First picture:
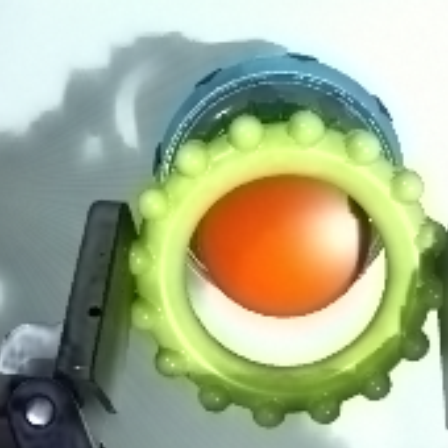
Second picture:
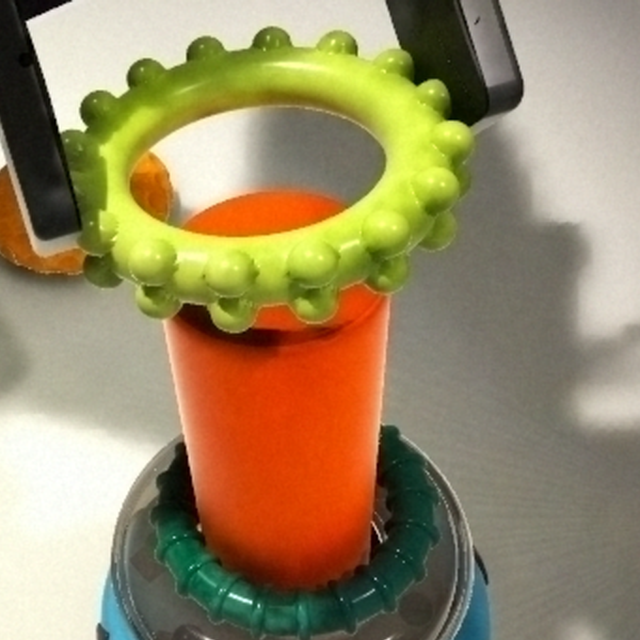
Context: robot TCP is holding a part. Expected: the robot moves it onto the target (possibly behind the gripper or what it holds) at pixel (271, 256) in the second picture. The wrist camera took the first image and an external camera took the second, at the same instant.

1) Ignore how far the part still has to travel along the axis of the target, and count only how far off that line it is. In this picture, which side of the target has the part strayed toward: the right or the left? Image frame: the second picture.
It has strayed toward the left.
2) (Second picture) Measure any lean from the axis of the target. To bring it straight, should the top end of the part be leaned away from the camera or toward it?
Lean it 2 degrees toward the camera.
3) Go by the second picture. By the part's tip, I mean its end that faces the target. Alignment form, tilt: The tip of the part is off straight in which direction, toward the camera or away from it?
The tip is off straight by 2° toward the camera.
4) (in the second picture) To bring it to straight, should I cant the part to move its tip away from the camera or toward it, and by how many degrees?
Tip away from the camera, 2°
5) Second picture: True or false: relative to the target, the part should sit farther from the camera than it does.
False
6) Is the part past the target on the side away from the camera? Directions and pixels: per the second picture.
Yes
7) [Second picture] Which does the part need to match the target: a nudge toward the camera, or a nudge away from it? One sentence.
It needs a nudge toward the camera.
